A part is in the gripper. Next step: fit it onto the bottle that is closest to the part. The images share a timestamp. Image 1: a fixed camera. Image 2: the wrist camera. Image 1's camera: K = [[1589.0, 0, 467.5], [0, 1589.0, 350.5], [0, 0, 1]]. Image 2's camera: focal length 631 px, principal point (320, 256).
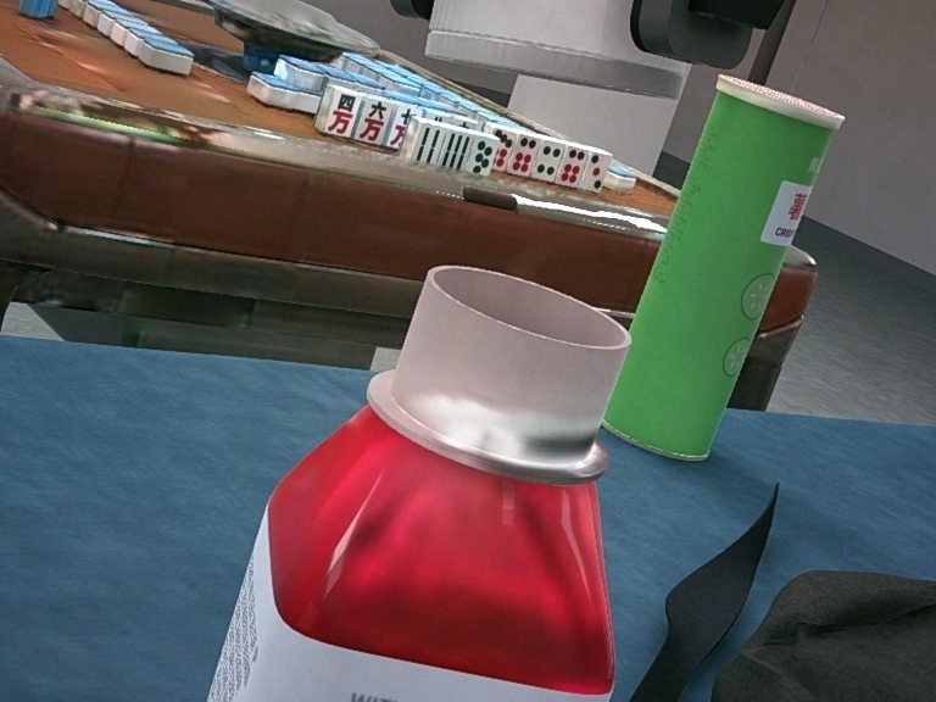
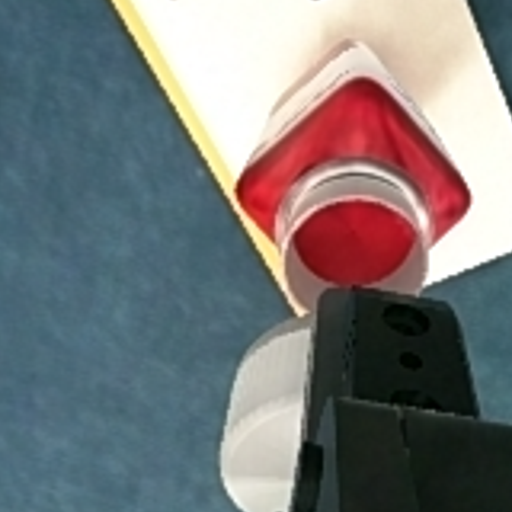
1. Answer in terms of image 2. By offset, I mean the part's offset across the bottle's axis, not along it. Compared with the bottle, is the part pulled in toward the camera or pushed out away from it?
Pushed out
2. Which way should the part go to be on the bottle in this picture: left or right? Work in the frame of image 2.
right
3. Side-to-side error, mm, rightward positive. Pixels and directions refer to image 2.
-3 mm
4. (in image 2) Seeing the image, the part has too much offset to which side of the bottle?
The left
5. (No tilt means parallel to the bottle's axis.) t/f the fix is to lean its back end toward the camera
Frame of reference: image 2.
true
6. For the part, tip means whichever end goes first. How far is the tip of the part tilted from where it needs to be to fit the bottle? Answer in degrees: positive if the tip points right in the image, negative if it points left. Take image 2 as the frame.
+2°
